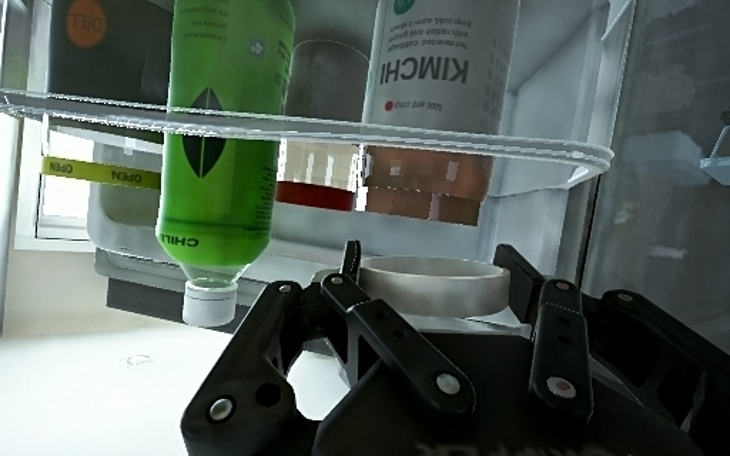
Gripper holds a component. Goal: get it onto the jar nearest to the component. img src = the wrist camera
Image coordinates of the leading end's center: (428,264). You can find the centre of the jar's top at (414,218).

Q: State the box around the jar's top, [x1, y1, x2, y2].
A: [356, 209, 475, 226]

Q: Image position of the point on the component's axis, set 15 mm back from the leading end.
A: (427,294)

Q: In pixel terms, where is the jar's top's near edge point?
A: (412,217)

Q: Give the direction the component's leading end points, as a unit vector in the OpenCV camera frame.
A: [0.03, -1.00, -0.02]

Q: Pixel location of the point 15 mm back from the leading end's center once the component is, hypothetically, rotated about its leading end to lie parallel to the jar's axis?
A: (424,293)

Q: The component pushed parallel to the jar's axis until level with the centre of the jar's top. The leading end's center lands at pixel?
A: (435,220)

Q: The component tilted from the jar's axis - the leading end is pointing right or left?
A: Left

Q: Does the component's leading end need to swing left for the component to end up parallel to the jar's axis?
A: No

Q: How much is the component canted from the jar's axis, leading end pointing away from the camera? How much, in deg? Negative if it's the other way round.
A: 1
